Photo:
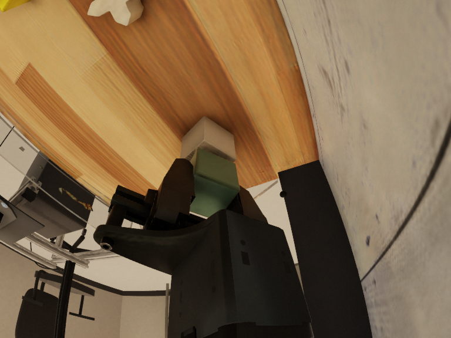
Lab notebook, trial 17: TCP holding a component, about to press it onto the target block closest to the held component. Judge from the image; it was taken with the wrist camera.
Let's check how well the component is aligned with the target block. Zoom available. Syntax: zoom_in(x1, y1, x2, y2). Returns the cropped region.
zoom_in(150, 120, 270, 240)
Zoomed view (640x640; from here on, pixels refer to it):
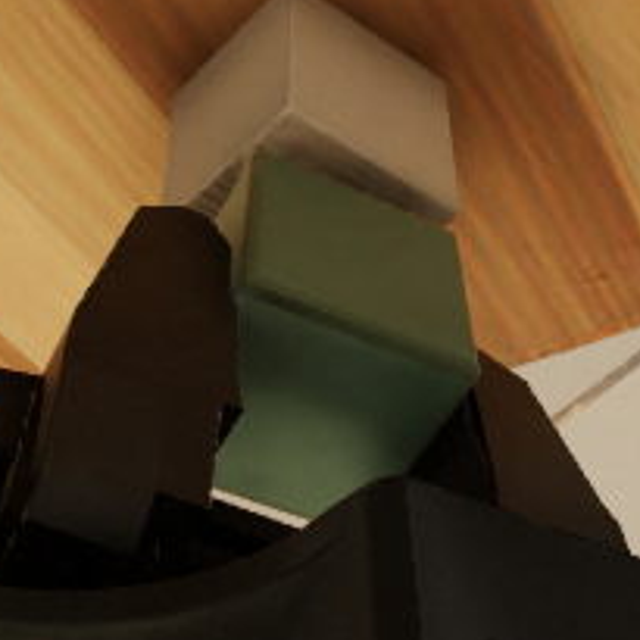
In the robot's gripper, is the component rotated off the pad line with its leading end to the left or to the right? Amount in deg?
0 deg
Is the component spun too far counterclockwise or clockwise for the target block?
Counterclockwise
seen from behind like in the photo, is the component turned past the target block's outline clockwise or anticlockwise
anticlockwise
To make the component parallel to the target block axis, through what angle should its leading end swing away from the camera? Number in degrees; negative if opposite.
-14
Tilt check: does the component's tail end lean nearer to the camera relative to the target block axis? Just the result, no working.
Yes
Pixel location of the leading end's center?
(307, 275)
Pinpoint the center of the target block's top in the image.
(307, 225)
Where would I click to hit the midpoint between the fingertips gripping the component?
(302, 342)
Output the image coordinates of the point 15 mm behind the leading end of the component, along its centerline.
(307, 347)
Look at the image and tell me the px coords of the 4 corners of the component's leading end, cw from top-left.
(255, 142), (460, 230), (353, 389), (163, 317)
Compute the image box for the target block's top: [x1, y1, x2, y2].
[153, 108, 463, 322]
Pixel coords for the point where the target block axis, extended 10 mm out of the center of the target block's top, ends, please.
(307, 282)
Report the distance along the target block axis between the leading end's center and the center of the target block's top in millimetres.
8 mm
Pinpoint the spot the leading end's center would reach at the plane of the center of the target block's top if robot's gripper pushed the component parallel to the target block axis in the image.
(308, 227)
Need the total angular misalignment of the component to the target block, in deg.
14
